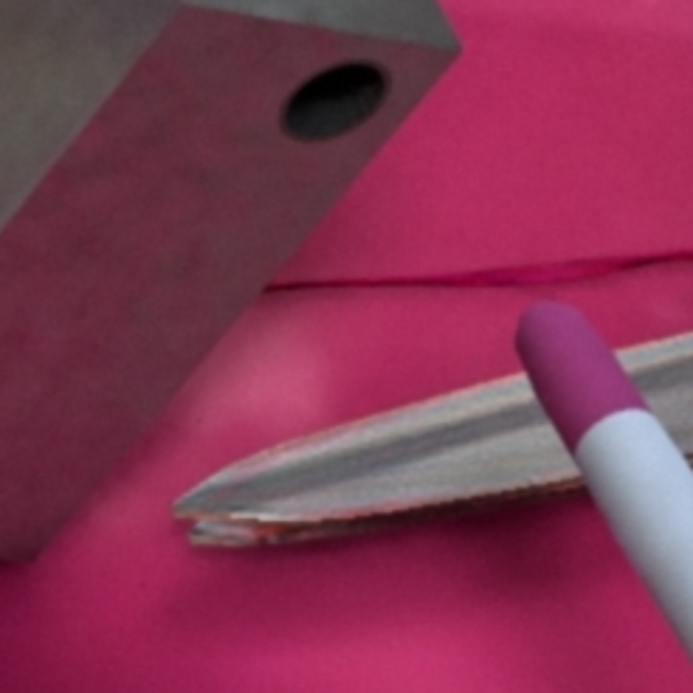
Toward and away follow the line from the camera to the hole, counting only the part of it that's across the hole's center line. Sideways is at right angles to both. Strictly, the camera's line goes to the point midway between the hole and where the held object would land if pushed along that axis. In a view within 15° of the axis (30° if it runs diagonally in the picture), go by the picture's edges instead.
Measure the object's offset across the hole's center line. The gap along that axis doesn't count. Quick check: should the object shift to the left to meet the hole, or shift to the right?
It should shift to the left.
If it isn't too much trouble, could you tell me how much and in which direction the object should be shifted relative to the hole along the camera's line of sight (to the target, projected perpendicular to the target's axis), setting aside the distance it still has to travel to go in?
8 mm toward the camera
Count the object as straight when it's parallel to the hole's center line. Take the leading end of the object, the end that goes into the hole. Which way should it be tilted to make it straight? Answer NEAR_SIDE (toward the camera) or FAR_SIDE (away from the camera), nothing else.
NEAR_SIDE
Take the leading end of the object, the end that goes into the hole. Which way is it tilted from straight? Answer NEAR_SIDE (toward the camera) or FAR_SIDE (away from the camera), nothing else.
FAR_SIDE
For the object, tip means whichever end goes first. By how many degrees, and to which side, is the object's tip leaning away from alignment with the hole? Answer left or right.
3 degrees, left
